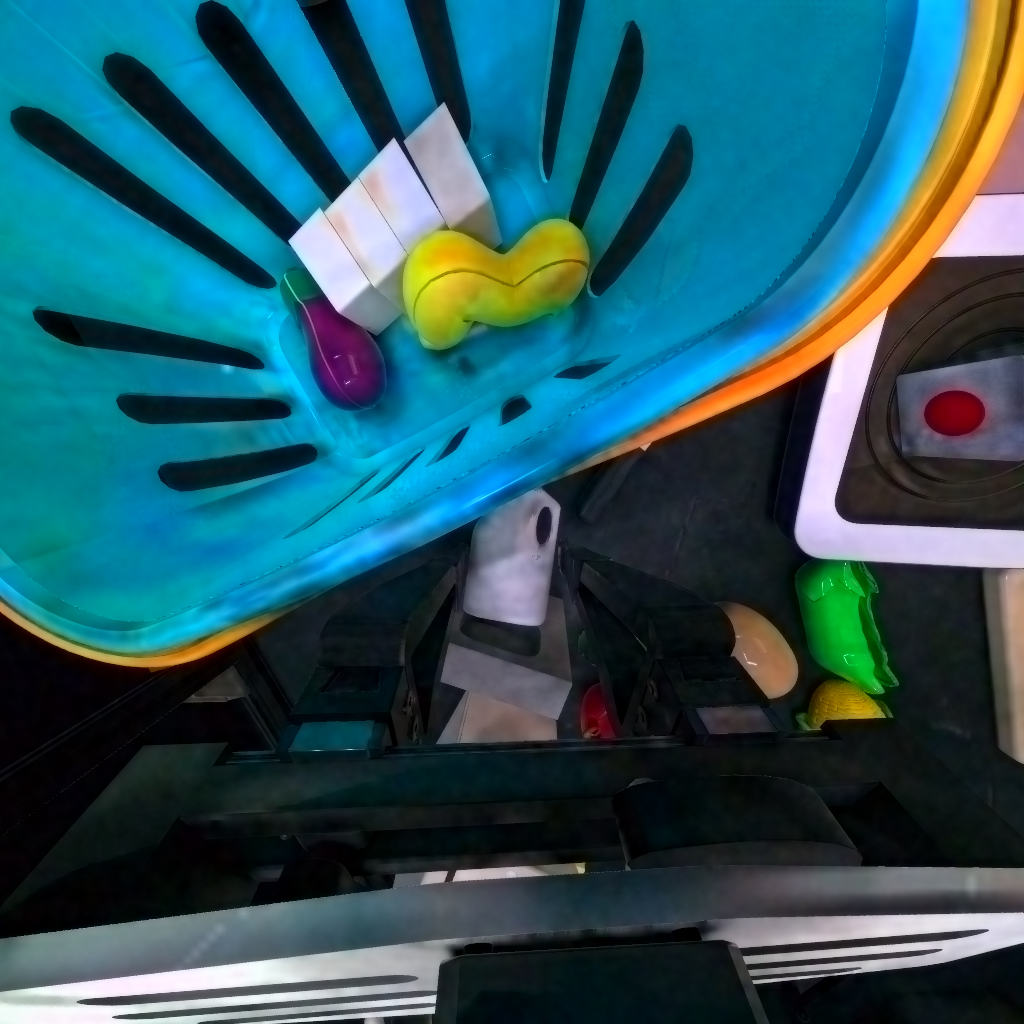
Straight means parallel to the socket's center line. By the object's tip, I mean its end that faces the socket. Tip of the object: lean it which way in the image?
Left
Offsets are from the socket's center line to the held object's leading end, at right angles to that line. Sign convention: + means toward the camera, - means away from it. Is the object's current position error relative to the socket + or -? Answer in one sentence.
The error is +.
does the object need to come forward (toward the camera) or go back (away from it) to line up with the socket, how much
back, 4.2 mm
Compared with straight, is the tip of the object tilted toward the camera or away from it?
The tip is tilted 11.6° toward the camera.
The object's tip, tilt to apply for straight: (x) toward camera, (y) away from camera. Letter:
y
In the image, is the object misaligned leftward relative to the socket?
Yes
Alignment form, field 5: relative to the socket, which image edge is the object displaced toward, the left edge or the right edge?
Left edge
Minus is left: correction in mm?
1.1 mm
